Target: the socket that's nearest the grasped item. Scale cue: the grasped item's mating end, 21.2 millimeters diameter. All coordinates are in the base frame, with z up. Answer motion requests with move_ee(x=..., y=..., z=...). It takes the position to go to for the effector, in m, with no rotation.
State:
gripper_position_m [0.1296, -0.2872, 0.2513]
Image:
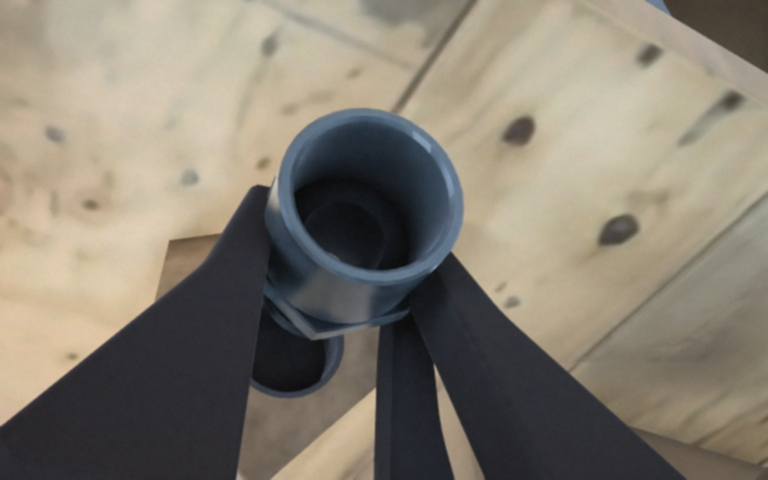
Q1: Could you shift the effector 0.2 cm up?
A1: move_ee(x=0.1296, y=-0.2872, z=0.2533)
